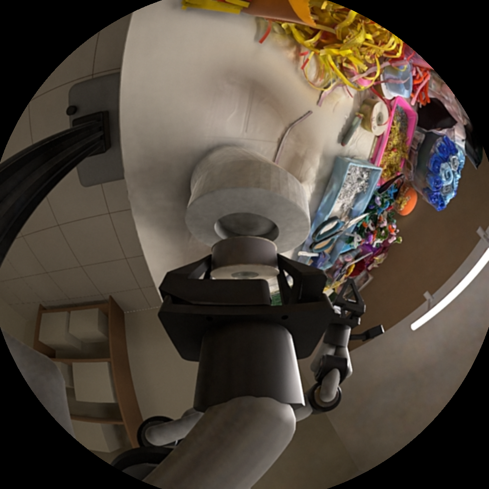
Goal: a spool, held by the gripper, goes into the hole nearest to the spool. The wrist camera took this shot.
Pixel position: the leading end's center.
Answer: (244,250)
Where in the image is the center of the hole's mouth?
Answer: (246,232)
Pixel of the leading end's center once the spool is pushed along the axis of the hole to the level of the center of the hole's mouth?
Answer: (245,233)
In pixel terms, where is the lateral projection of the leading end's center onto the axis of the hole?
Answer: (244,249)
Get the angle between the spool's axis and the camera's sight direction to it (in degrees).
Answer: 68°
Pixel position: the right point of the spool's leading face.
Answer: (276,250)
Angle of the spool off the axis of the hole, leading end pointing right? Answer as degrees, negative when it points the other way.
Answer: -7
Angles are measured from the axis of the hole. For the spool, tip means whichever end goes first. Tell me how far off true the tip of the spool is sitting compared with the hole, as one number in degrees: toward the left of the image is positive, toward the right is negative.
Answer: 7°
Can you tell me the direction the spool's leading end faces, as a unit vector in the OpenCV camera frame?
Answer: [-0.02, -0.91, 0.41]
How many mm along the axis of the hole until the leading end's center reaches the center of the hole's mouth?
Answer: 20.7 mm
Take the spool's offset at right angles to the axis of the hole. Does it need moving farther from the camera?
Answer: No.
